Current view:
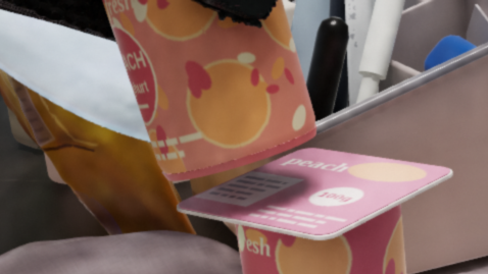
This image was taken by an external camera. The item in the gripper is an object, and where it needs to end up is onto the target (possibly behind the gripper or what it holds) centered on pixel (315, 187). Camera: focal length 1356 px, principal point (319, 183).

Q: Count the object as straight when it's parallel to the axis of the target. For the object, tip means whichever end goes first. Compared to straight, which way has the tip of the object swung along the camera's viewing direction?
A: Toward the camera

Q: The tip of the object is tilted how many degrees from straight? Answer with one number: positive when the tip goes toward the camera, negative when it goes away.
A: +10°

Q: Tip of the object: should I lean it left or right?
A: Left.

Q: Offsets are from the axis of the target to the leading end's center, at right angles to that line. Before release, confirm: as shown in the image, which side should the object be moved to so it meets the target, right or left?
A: Right

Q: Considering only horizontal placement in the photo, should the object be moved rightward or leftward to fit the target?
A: It should be moved rightward.
